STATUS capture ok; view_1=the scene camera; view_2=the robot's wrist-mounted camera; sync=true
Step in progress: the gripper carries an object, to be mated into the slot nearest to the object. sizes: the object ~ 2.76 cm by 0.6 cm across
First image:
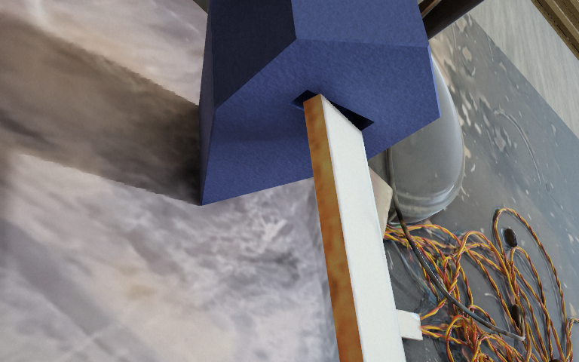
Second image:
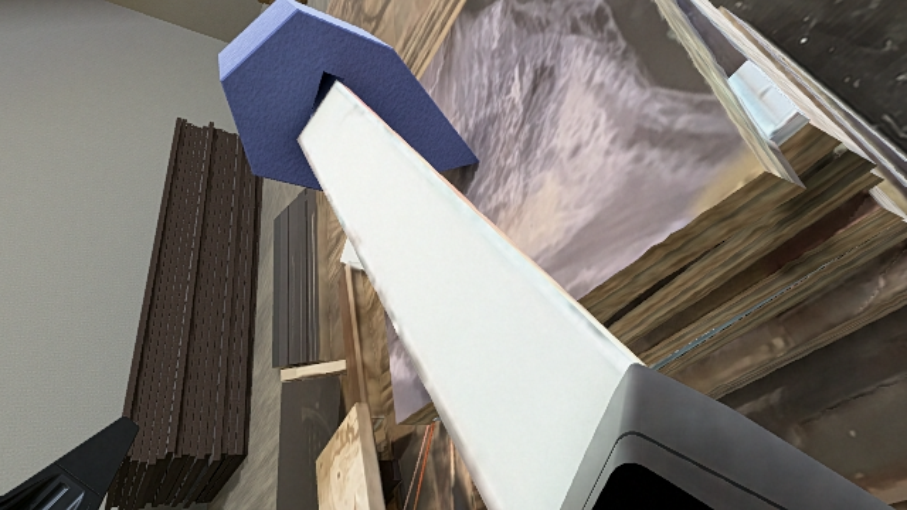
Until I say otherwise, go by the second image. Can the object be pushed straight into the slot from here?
No. Roll the object 17 degrees anticlockwise, as seen from its back end. Then guide it straight in.
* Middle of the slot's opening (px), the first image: (333, 113)
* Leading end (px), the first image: (333, 117)
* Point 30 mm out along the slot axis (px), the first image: (347, 198)
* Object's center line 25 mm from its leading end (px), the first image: (346, 189)
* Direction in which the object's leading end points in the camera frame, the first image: [-0.11, -0.89, 0.45]
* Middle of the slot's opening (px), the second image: (322, 112)
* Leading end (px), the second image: (322, 114)
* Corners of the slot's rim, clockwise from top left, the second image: (323, 71), (344, 78), (321, 151), (301, 145)
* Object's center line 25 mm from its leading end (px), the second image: (336, 132)
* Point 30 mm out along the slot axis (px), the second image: (337, 136)
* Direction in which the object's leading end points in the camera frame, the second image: [-0.40, -0.48, 0.78]
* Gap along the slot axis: 1.6 mm
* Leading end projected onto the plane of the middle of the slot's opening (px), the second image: (322, 113)
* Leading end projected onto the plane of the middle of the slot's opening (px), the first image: (333, 113)
